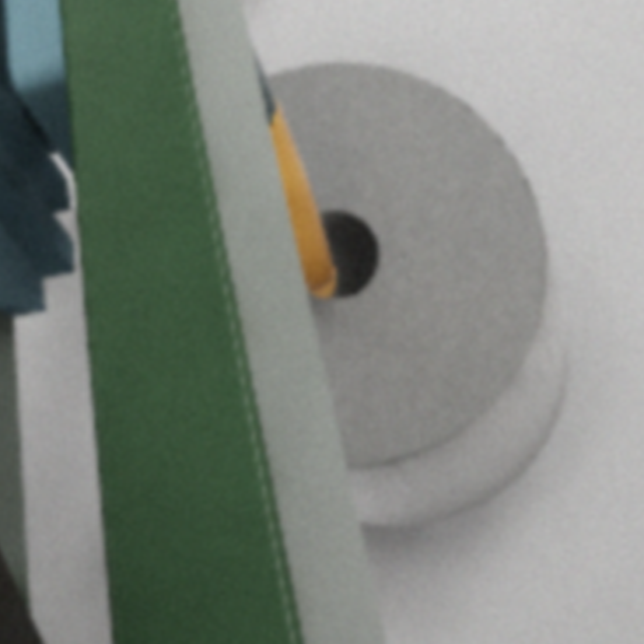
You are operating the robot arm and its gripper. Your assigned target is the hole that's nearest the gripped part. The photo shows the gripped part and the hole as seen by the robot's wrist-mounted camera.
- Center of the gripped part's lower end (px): x=328, y=297
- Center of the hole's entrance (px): x=334, y=254
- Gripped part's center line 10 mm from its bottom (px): x=309, y=258
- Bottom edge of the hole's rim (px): x=338, y=298
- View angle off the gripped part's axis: 27 degrees
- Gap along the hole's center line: 0.3 mm
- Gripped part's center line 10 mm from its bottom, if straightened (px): x=312, y=275
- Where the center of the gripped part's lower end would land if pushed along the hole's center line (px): x=328, y=298
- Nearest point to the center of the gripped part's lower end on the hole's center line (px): x=334, y=253
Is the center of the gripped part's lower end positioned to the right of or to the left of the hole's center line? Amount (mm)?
1.1 mm left
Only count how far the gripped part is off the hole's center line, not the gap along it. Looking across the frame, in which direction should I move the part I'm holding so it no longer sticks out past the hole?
To the right.
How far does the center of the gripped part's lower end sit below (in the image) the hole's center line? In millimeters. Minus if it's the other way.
4.9
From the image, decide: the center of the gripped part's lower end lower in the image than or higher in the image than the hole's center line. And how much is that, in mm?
4.9 mm lower
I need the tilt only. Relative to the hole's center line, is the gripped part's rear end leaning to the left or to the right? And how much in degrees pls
1 degree left
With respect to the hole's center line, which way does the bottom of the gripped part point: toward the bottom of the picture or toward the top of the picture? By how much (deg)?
11 degrees down
